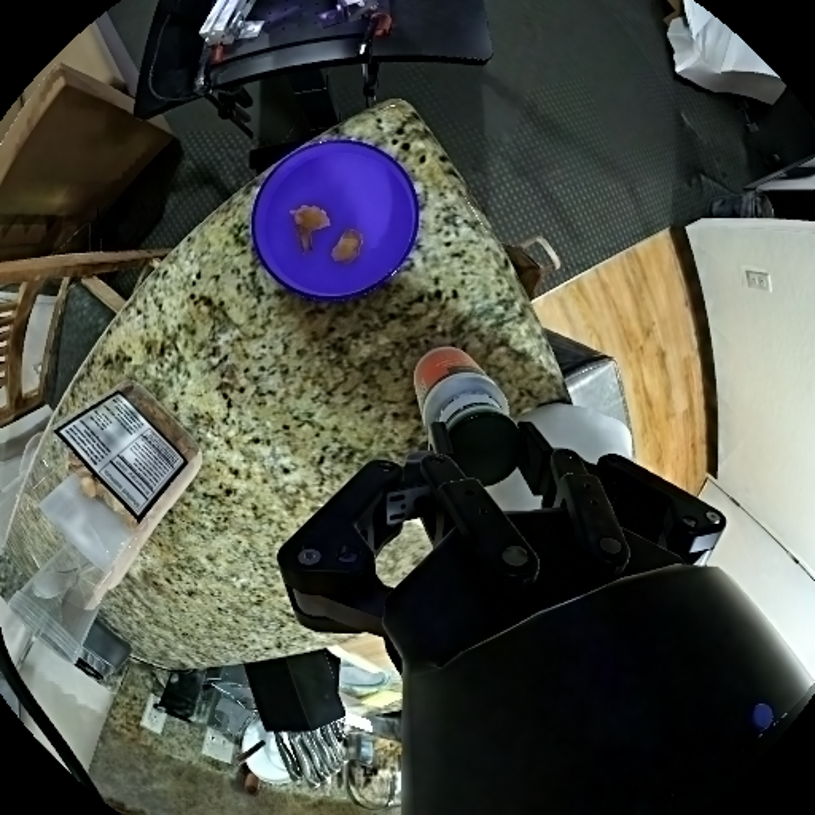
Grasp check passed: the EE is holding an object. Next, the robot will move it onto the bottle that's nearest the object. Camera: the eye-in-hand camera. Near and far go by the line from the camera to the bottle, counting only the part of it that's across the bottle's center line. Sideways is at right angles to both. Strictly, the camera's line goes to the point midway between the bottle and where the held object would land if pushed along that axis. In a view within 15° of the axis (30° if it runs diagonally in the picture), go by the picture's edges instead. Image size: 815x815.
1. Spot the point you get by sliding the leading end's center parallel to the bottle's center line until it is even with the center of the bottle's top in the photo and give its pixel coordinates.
(476, 435)
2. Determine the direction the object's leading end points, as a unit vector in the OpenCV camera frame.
[0.01, -0.30, 0.95]
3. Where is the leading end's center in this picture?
(479, 441)
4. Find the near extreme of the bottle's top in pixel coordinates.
(461, 407)
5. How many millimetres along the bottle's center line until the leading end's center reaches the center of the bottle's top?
6 mm
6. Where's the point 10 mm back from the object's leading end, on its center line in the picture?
(482, 449)
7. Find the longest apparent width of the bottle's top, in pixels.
71 px
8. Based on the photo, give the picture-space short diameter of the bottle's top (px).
61 px
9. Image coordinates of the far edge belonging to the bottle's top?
(490, 462)
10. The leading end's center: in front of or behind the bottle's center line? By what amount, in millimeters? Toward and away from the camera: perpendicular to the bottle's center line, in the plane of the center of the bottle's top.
0 mm
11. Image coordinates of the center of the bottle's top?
(476, 435)
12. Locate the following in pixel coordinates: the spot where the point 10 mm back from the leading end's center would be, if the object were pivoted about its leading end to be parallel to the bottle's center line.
(484, 450)
